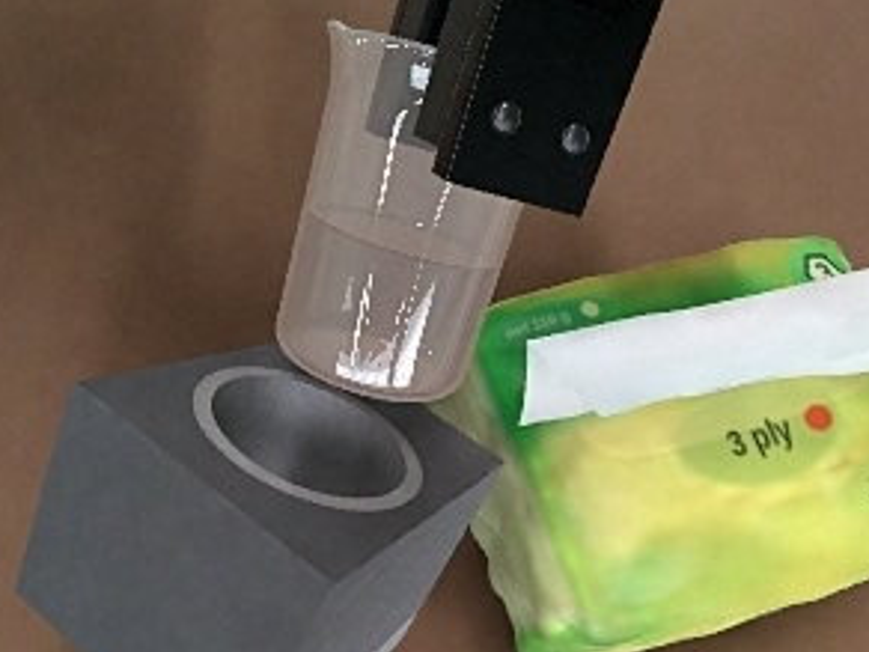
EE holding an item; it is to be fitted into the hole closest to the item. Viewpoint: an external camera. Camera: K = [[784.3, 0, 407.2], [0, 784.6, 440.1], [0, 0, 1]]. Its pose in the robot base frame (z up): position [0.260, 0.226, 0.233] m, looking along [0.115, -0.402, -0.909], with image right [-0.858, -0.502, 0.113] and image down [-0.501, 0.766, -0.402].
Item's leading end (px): (366, 366)
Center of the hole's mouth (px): (312, 432)
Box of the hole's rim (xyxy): [210, 375, 406, 498]
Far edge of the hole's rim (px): (331, 393)
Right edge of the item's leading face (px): (453, 392)
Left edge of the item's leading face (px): (278, 339)
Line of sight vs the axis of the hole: 62 deg
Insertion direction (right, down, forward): [-0.41, 0.80, 0.43]
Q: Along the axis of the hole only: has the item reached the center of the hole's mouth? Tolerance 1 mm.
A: No
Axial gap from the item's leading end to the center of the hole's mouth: 16.6 mm
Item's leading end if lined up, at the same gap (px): (346, 356)
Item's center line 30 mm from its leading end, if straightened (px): (439, 207)
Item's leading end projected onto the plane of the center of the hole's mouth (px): (331, 441)
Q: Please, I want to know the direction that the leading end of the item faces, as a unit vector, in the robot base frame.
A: [-0.15, 0.64, -0.75]
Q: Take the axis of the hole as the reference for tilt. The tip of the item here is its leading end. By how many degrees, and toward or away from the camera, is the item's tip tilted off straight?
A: 2 degrees, toward the camera.
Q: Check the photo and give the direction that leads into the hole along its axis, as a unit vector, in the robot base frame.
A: [0.00, 0.65, -0.76]
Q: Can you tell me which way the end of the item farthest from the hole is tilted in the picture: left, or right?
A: Left
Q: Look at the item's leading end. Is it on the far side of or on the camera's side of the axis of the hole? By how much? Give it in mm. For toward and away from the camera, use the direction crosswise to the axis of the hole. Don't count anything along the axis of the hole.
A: Camera's side, 0.3 mm
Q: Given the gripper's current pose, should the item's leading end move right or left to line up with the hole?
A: Left
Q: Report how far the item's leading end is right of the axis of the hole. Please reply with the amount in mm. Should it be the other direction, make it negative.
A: 3.9
